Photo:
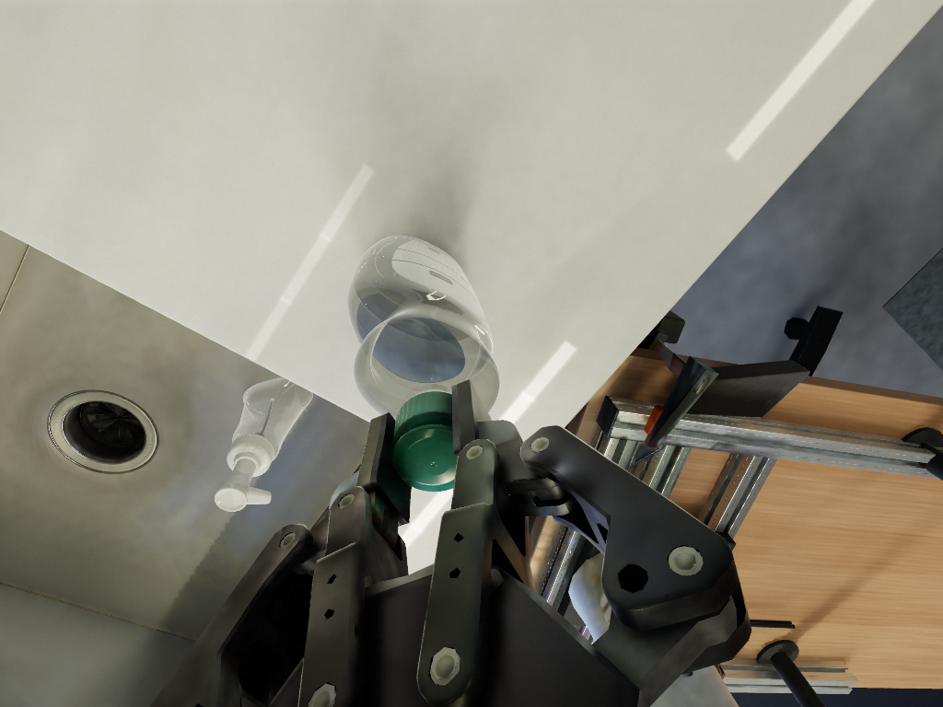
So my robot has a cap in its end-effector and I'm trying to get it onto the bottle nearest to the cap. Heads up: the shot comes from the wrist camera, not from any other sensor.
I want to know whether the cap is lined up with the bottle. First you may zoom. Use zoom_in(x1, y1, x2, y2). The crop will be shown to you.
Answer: zoom_in(390, 350, 540, 500)
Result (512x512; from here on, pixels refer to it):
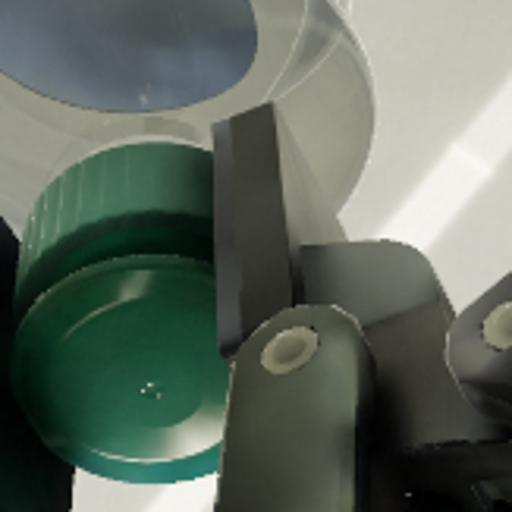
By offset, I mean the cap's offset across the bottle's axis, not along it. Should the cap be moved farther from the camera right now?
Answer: Yes
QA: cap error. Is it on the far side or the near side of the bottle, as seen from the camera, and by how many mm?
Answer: Near side, 2.0 mm
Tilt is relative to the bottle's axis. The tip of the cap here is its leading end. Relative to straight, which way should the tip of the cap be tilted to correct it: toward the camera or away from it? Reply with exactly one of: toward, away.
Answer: away
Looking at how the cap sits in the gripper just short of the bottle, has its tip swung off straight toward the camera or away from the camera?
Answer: Its tip has swung 3° toward the camera.
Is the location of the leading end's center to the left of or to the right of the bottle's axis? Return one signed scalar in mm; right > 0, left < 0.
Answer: 0.6
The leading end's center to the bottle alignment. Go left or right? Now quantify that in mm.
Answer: 0.6 mm left
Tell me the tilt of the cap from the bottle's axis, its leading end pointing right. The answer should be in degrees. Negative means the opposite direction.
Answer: 5
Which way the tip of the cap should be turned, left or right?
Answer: It should be turned to the left.
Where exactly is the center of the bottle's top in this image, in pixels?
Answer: [146, 203]
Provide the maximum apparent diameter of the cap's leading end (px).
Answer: 271
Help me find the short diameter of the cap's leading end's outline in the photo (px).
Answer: 219
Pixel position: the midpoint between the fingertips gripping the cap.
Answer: [147, 225]
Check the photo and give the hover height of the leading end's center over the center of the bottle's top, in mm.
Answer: 14.3
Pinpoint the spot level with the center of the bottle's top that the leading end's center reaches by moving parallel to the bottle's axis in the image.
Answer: [149, 188]
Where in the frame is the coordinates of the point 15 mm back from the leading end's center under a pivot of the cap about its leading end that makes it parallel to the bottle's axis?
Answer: [166, 335]
